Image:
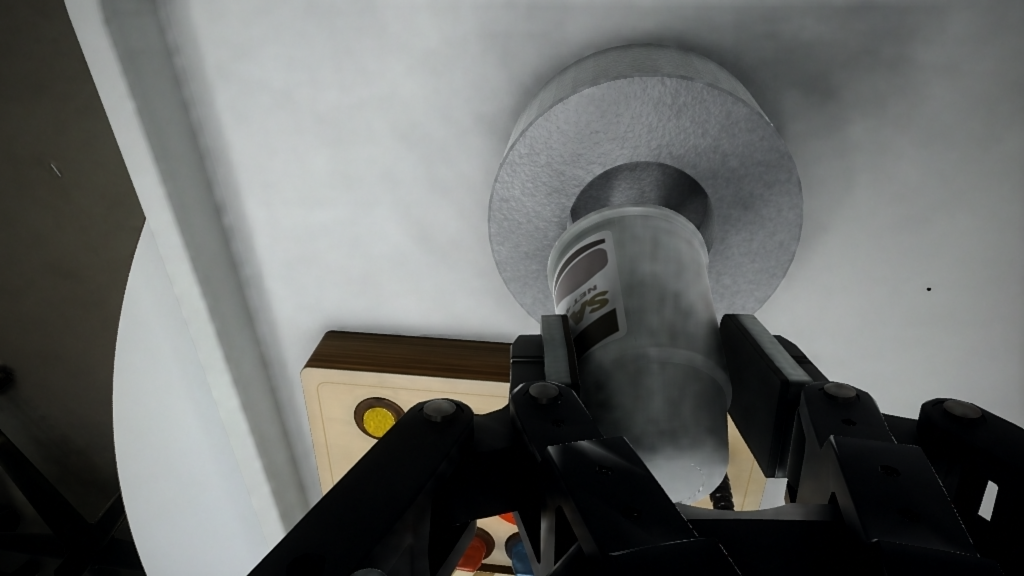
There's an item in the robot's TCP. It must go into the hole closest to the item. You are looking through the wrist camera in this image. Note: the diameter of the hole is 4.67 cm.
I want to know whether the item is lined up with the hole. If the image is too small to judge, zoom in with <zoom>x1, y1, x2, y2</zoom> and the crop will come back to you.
<zoom>360, 96, 840, 576</zoom>
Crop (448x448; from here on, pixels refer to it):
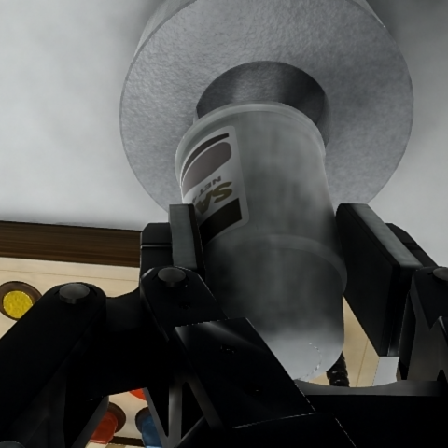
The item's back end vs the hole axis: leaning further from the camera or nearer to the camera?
Further
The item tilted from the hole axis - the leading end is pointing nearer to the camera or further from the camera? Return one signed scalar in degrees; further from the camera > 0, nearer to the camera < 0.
-12.1
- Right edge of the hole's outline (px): (332, 119)
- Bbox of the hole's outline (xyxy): [193, 60, 332, 185]
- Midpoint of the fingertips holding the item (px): (262, 236)
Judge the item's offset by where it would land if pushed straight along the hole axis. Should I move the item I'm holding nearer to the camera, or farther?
I should move it farther.
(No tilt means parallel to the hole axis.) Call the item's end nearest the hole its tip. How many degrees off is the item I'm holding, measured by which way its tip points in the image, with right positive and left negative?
-4.3°
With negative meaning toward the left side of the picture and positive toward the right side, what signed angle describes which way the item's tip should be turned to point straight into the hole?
+4.3°
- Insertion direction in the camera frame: [0.12, -0.50, 0.86]
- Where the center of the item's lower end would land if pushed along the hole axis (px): (246, 123)
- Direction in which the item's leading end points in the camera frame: [0.01, -0.66, 0.75]
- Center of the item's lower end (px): (248, 160)
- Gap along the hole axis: 0.027 m
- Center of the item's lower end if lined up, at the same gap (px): (265, 163)
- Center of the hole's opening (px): (261, 126)
